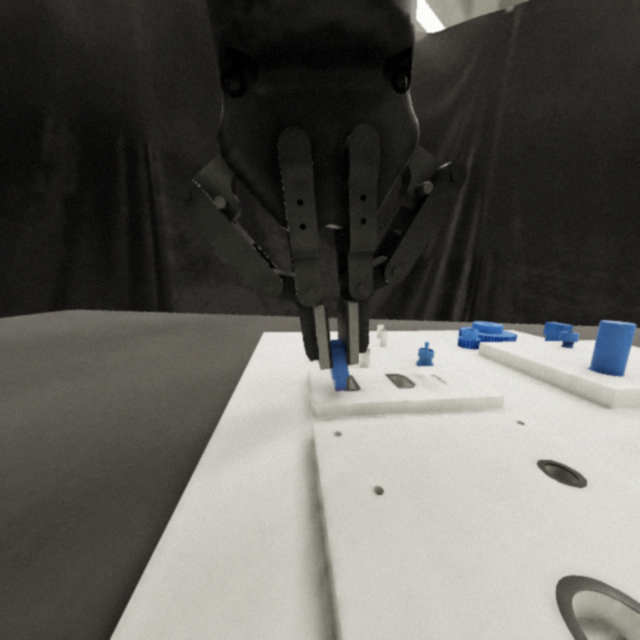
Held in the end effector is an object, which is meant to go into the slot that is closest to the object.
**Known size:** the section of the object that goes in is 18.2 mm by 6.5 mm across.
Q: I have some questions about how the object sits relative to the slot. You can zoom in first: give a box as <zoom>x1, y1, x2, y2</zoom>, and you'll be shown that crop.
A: <zoom>260, 340, 380, 460</zoom>
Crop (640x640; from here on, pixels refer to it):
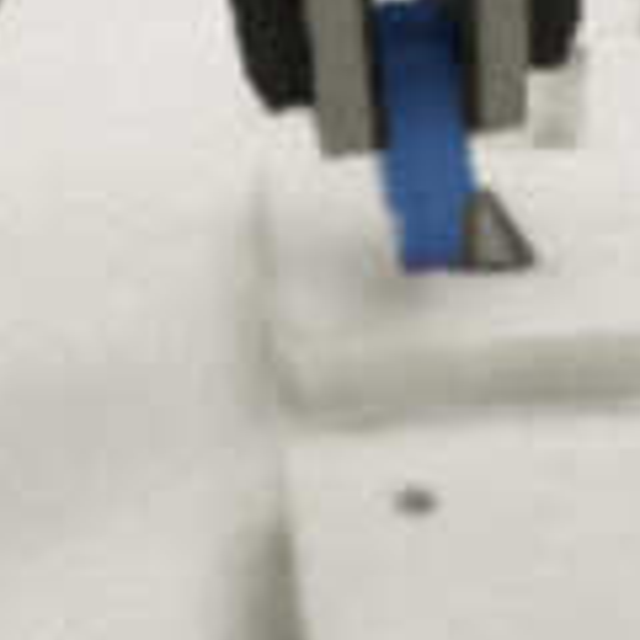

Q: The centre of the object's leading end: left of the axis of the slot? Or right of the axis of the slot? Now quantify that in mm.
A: Left, 6.5 mm

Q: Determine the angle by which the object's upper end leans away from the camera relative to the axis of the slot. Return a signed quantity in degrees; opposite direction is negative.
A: -15

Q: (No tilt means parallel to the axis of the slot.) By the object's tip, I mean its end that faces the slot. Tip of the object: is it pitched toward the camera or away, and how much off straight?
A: Away, 15°

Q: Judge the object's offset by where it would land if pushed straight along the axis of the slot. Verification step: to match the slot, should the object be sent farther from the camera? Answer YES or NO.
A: YES

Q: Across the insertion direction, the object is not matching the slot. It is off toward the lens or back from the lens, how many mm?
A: Toward the lens, 10.4 mm.

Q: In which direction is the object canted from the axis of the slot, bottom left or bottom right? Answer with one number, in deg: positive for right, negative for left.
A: +4

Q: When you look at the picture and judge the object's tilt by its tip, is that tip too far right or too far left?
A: The tip is too far right.

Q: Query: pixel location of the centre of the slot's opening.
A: [469, 226]

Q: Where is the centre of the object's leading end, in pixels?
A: [415, 219]

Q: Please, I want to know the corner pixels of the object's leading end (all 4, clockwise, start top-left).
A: [373, 176], [424, 168], [461, 266], [404, 276]

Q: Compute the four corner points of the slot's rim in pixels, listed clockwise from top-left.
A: [424, 195], [480, 193], [520, 261], [457, 263]

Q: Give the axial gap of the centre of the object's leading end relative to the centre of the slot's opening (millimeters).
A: 5.2 mm

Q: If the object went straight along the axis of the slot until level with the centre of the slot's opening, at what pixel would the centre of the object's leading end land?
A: [413, 261]

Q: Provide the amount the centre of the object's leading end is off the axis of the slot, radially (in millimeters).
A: 12.3 mm
